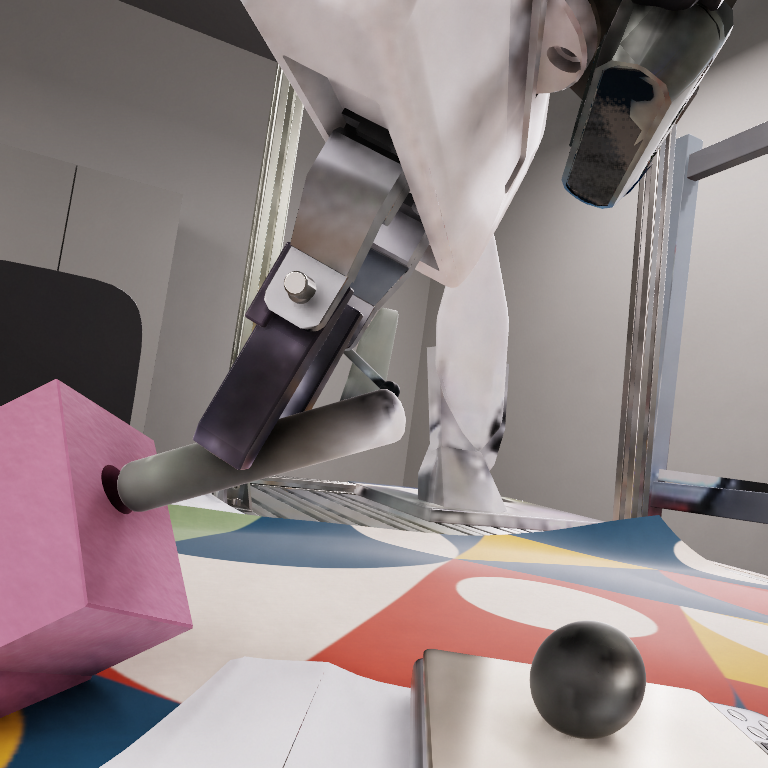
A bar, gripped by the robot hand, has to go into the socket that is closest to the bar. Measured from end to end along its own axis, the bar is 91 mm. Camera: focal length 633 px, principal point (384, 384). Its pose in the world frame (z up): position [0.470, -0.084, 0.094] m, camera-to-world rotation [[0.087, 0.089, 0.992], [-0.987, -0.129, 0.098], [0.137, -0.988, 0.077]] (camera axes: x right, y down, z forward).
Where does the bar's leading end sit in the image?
(124, 490)
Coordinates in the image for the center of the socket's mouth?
(118, 489)
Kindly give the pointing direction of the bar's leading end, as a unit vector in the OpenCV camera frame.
[-0.95, 0.28, 0.16]
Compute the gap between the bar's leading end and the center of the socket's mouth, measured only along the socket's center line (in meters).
0.0032 m
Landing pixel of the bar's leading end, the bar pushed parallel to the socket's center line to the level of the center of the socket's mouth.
(115, 494)
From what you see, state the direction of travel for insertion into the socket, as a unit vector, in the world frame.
[0.00, 0.84, -0.55]
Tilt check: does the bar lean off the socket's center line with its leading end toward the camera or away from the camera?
Away
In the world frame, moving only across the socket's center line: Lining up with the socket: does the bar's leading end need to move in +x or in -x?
+x
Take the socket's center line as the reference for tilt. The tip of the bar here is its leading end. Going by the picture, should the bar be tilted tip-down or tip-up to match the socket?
tip-down
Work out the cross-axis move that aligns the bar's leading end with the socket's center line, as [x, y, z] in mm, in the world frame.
[3.0, 0.9, 1.3]
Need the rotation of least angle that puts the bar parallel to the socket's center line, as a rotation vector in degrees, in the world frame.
[-10, 3, 5]
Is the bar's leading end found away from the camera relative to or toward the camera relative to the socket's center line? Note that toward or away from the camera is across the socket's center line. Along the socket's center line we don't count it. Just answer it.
Toward
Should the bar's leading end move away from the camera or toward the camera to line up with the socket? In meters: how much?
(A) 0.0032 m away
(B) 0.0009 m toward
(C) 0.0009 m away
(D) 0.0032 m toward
A
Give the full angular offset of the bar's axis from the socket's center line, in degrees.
12°
